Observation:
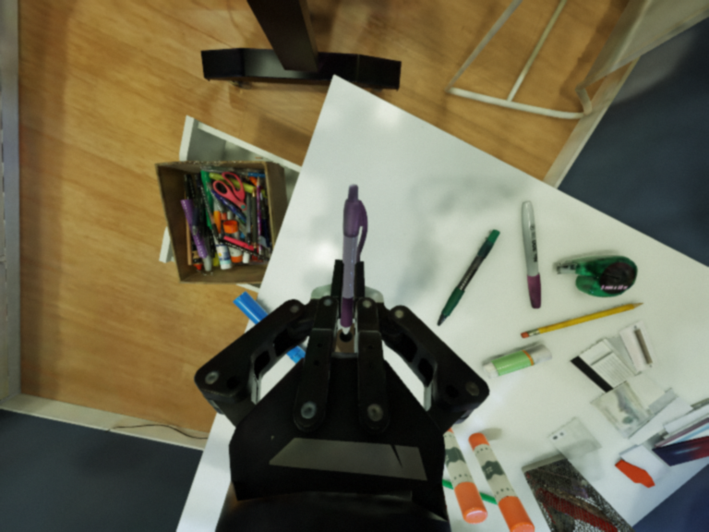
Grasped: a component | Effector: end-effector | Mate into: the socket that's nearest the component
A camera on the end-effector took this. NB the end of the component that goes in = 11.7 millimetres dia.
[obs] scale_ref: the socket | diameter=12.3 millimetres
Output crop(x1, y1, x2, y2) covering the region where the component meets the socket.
crop(290, 280, 390, 380)
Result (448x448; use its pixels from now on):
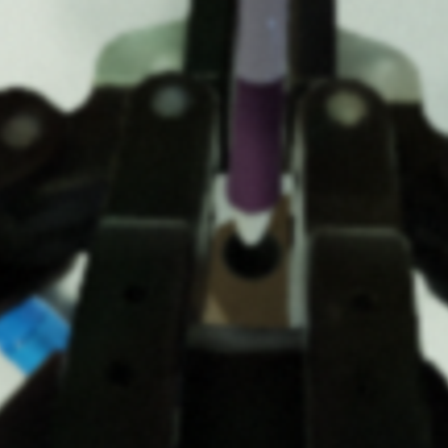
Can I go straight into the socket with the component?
Not yet. Tilt the component's tail end 2 deg to the near side, pivoting on its leading end. Move the component 0.5 cm to the far side. Then slide it straight in.
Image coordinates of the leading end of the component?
(250, 236)
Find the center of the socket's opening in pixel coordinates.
(252, 253)
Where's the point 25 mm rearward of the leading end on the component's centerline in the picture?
(254, 161)
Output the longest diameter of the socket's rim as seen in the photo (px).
54
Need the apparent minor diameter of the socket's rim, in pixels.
48
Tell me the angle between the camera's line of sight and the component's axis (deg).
35
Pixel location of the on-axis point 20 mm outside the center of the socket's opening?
(254, 202)
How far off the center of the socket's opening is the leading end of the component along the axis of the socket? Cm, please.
1.5 cm
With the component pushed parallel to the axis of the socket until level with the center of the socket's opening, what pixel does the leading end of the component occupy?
(249, 274)
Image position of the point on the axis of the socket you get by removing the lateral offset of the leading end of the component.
(253, 215)
